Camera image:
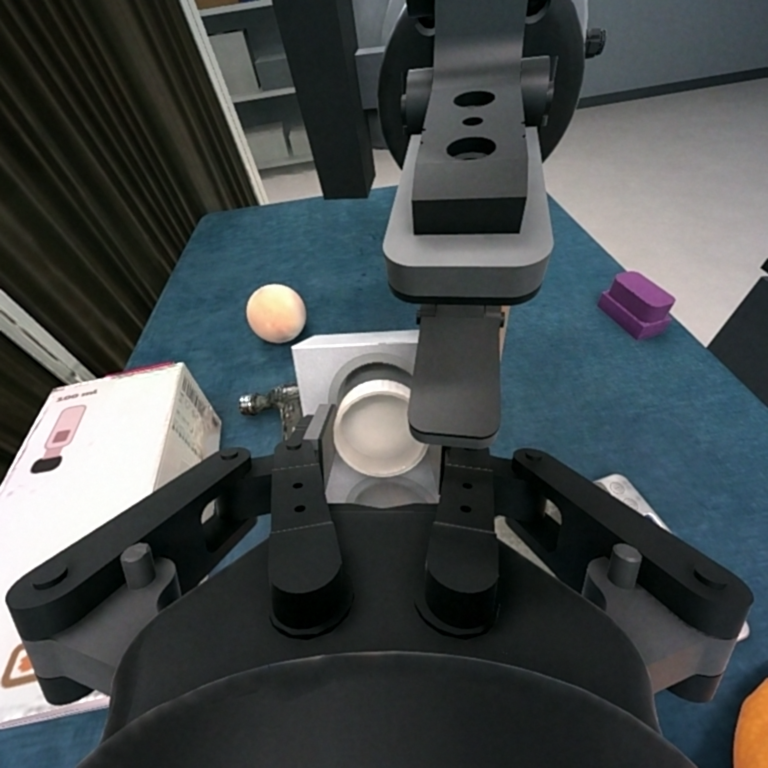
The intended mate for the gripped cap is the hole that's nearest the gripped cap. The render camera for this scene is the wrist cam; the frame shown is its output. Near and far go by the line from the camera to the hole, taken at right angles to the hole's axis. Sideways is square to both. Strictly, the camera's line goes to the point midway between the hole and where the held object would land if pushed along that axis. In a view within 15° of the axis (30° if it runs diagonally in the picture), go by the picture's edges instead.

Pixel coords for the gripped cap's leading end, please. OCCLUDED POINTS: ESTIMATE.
(381, 420)
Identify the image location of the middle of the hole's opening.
(381, 407)
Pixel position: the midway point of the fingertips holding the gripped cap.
(381, 429)
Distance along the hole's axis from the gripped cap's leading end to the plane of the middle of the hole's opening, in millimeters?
7 mm
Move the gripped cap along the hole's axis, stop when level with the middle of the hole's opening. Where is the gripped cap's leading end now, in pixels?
(385, 414)
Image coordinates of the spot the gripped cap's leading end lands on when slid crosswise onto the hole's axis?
(377, 413)
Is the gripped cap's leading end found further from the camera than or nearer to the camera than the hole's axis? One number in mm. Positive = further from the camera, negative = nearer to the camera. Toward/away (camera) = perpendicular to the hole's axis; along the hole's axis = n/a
2
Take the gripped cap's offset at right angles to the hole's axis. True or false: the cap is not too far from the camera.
False
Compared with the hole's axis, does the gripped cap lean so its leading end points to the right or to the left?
Left
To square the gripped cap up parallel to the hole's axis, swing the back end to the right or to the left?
Left
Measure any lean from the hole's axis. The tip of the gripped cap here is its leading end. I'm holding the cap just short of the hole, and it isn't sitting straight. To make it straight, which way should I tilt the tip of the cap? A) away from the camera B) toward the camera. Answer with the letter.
B
